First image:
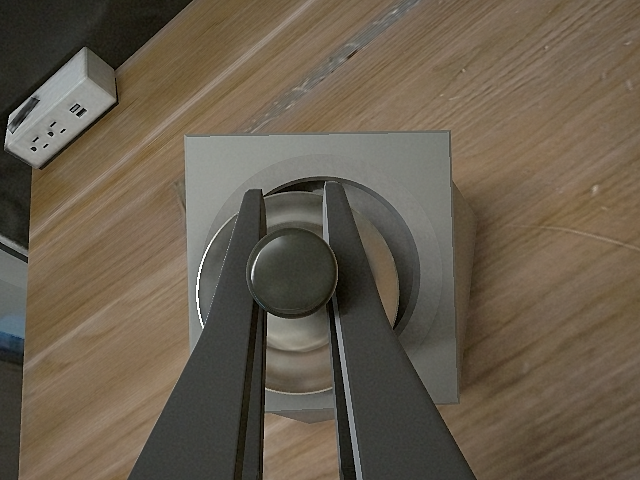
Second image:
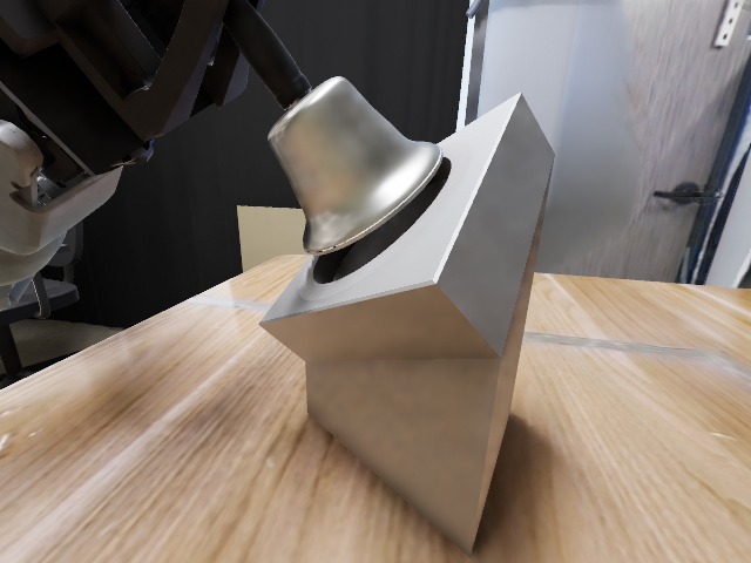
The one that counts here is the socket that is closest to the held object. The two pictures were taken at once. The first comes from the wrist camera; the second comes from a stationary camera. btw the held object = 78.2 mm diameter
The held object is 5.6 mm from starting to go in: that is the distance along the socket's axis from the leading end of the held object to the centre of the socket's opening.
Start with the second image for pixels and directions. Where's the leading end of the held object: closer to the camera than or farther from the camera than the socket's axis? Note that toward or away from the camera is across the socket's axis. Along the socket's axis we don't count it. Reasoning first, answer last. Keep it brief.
Leading end at [369, 199], socket at [376, 217]
Gap along the axis ≈ 5.6 mm
Pushed straight in, it lands at [377, 208]
Its miss has a component of 6.1 px farther from the camera
Scale that way ≈ 0.55 px/mm
Offset = 6.1 / 0.55 = 11.1 mm
So: farther

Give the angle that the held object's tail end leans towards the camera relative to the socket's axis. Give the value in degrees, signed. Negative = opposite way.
3

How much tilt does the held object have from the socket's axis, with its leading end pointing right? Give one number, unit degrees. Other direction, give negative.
-5
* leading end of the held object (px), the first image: [298, 290]
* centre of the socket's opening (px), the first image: [323, 274]
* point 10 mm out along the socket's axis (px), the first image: [324, 276]
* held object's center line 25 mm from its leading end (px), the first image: [297, 289]
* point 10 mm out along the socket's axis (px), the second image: [361, 201]
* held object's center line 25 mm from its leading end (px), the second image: [337, 154]
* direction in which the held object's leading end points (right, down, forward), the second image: [0.56, 0.69, 0.45]
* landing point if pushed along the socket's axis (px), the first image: [298, 289]
